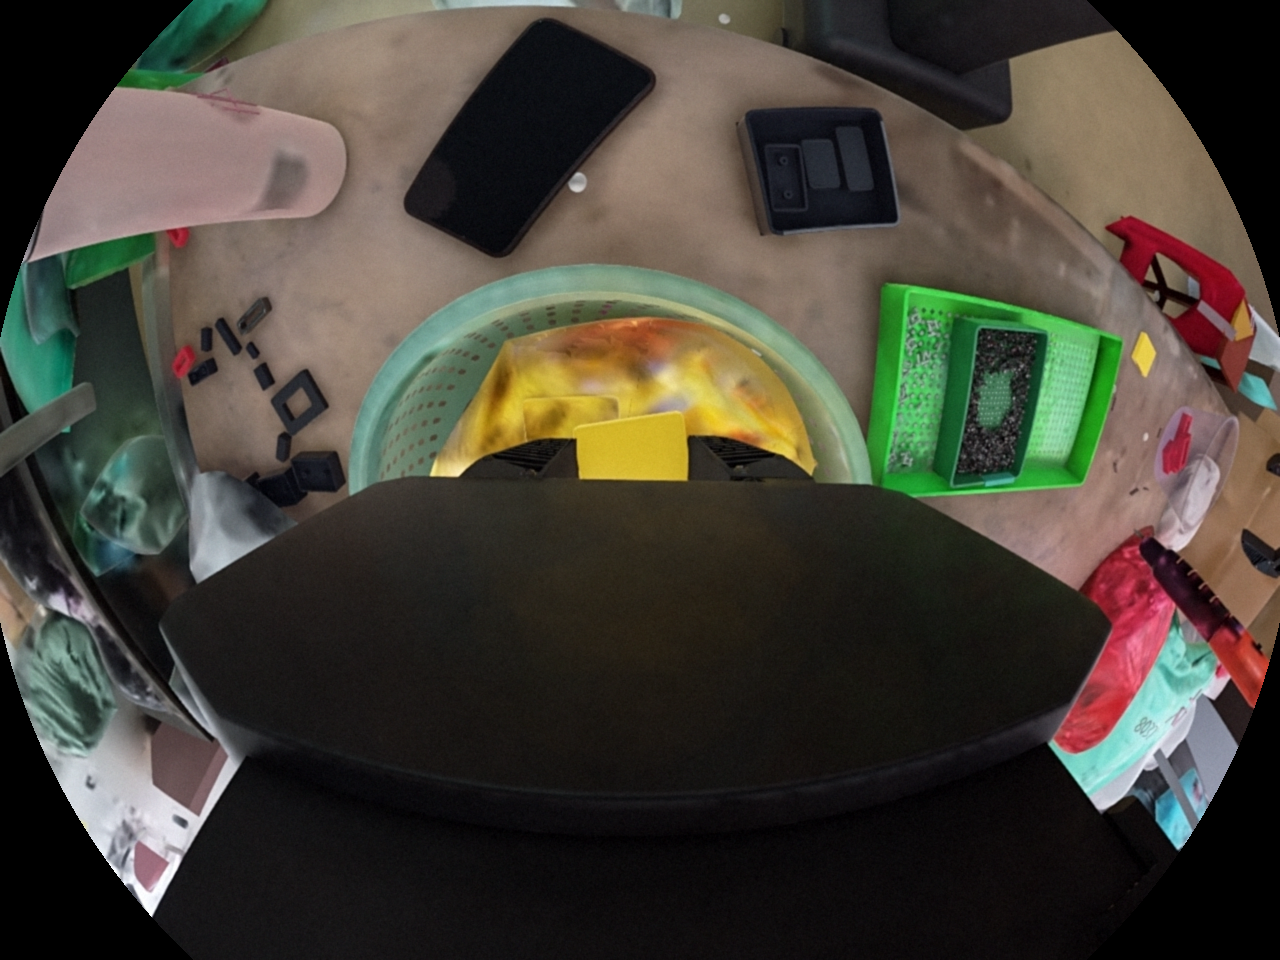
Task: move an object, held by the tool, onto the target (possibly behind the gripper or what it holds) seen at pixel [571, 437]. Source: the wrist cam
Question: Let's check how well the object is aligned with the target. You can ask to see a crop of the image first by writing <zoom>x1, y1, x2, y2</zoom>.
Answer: <zoom>470, 250, 840, 620</zoom>
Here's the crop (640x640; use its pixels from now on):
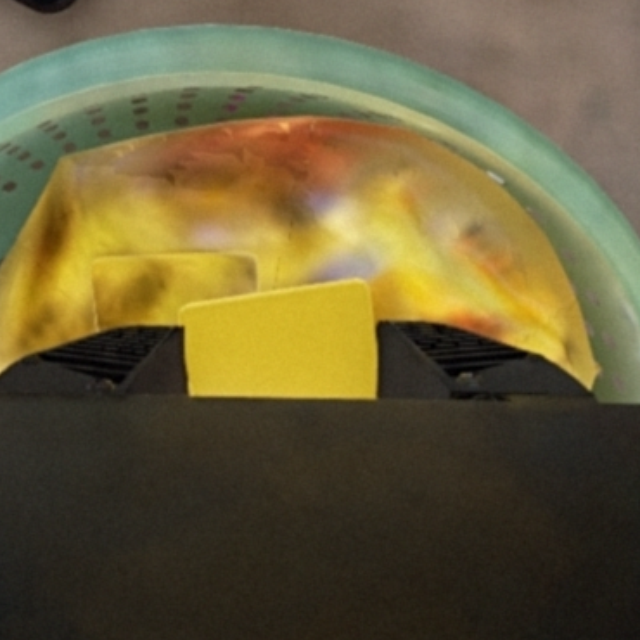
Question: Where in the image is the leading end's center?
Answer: [283, 363]
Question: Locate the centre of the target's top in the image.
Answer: [175, 324]
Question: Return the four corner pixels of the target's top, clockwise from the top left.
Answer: [86, 265], [256, 258], [261, 382], [103, 385]
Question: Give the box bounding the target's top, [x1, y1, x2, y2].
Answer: [86, 258, 261, 385]
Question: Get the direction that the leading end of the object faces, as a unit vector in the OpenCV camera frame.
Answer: [0.00, -0.25, 0.97]
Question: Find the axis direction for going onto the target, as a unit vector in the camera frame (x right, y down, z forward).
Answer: [0.00, -0.48, 0.88]
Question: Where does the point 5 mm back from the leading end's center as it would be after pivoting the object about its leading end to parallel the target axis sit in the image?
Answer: [283, 373]
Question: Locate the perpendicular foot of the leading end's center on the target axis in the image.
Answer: [164, 359]
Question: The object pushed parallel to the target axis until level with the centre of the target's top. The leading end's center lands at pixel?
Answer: [284, 327]
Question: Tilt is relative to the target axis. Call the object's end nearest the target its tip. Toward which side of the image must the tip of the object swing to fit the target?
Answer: Left
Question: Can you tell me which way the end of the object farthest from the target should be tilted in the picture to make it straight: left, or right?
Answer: Right
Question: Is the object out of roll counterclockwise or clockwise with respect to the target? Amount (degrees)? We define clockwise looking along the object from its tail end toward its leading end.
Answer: 7° counterclockwise
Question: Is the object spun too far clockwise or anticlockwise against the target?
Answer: anticlockwise
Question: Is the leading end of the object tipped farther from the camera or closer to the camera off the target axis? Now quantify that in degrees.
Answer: 14° farther
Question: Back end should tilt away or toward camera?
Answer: away
